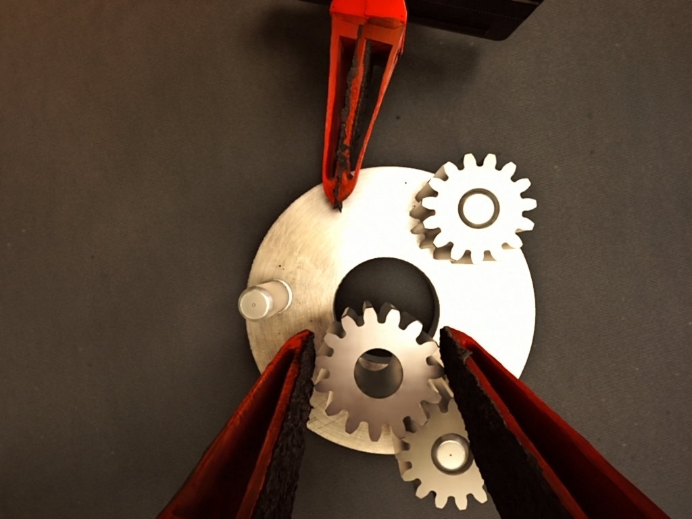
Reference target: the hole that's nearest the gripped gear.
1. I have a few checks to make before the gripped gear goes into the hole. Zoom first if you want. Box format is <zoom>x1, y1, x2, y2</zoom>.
<zoom>220, 199, 540, 519</zoom>
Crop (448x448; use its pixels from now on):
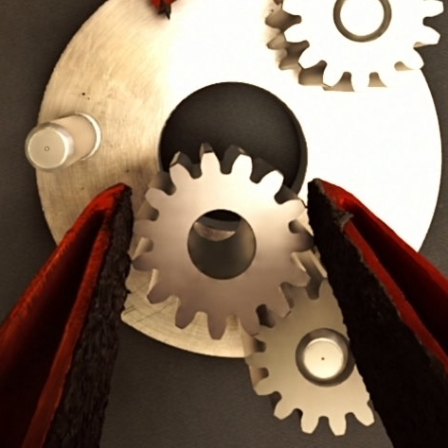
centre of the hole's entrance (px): [232, 156]
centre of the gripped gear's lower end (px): [215, 214]
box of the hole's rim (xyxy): [157, 81, 307, 230]
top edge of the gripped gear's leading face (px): [215, 142]
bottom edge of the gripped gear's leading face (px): [215, 288]
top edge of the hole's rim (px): [232, 81]
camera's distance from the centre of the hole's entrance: 12.8 cm
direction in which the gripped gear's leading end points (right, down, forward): [0.05, 0.08, 1.00]
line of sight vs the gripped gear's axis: 15°

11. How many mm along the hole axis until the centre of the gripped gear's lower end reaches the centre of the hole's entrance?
Hard to tell when looking along the axis: roughly 8 to 22 mm. A side view would help.
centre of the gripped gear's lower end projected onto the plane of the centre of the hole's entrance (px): [213, 197]

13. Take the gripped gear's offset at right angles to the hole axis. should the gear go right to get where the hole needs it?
yes

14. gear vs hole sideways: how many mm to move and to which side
6.5 mm, right

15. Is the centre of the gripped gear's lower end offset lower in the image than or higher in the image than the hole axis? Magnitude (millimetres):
lower, 14.3 mm

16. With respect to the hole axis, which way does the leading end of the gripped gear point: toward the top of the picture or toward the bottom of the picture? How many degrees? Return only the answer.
down, 5°

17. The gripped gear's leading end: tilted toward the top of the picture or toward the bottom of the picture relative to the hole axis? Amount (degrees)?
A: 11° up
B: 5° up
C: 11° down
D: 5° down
D
